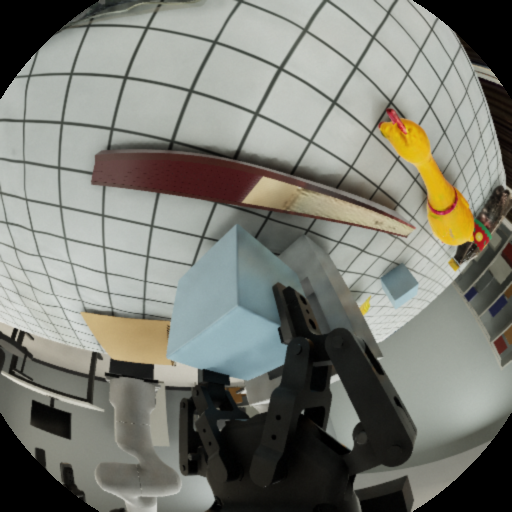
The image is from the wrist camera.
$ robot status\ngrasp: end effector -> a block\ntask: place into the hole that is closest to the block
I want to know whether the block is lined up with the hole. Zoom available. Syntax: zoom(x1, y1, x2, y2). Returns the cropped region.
zoom(120, 210, 370, 460)
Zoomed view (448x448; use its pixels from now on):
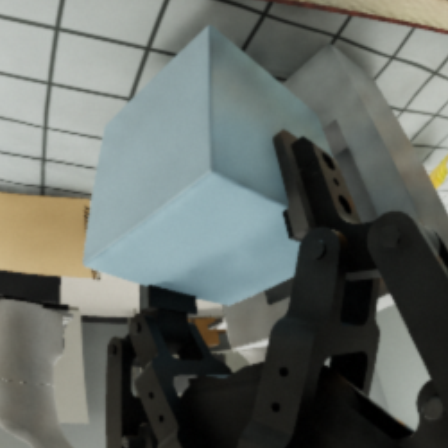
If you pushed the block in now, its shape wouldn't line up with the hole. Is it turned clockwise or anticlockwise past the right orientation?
It's turned anticlockwise past it.
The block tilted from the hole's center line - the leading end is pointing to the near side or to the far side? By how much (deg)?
1.3° to the near side
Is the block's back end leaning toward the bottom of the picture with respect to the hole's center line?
no
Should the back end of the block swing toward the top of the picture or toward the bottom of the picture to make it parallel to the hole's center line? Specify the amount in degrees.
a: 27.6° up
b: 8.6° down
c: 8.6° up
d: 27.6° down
b
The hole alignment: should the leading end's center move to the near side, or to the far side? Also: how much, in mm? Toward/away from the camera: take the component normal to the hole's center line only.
0 mm
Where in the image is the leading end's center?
(275, 210)
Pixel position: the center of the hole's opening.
(303, 215)
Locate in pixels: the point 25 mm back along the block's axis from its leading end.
(236, 191)
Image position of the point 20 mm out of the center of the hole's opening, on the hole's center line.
(275, 208)
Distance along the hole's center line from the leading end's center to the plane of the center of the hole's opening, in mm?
20 mm
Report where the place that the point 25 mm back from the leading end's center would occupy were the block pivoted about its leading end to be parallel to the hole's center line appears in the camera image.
(234, 200)
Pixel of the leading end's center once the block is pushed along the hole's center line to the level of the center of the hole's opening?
(302, 216)
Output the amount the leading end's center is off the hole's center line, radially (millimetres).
1
